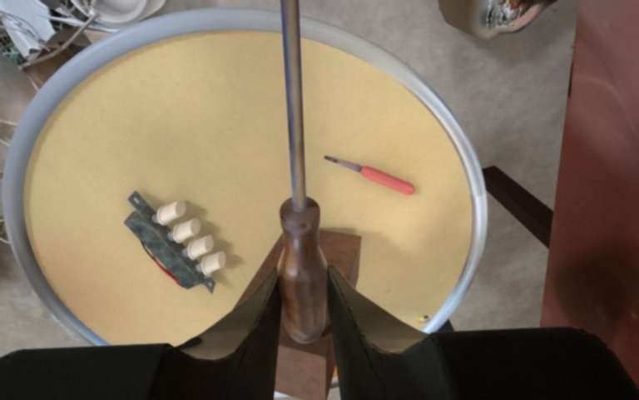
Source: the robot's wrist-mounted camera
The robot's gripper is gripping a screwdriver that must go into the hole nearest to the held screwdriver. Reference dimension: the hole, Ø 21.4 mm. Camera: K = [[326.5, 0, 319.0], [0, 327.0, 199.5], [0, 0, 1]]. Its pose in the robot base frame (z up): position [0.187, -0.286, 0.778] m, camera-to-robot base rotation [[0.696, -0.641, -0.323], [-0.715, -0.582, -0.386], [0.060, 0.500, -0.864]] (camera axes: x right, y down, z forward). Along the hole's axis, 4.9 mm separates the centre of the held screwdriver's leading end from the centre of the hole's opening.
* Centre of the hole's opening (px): (308, 314)
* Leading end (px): (305, 327)
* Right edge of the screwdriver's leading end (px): (322, 326)
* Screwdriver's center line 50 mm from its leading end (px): (302, 268)
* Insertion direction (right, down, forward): [0.00, 0.87, 0.50]
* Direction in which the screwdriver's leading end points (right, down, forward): [-0.01, 0.75, 0.66]
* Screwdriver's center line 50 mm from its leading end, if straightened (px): (303, 251)
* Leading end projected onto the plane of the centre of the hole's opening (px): (305, 333)
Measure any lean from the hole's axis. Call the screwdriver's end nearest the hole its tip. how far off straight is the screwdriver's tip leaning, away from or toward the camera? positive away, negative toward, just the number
+11°
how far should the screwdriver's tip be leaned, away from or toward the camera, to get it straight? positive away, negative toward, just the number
-11°
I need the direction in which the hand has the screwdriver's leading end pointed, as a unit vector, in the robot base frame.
[-0.70, -0.69, -0.20]
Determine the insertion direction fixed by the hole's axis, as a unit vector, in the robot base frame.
[-0.72, -0.70, 0.00]
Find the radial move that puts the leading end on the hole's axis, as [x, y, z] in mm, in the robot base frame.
[1.5, -1.5, -12.7]
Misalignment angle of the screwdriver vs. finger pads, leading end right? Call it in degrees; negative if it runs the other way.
0
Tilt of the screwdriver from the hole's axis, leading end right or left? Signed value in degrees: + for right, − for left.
0
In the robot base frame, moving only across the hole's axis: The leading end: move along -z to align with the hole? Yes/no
Yes
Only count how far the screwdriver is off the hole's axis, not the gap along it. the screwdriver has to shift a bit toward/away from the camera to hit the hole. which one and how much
away, 12.7 mm
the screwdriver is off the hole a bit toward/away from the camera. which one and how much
toward, 12.7 mm
